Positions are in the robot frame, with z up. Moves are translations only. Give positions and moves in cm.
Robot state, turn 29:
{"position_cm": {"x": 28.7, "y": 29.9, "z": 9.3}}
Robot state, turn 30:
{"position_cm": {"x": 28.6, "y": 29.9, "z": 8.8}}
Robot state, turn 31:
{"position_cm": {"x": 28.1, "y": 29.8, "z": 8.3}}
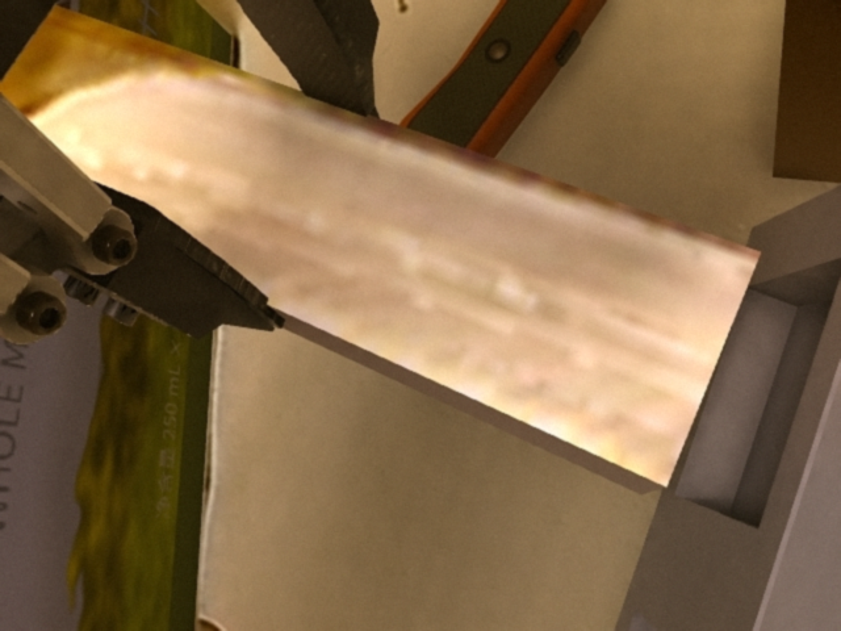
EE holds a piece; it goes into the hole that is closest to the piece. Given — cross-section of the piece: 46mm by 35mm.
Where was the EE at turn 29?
{"x": 28.7, "y": 29.9, "z": 9.3}
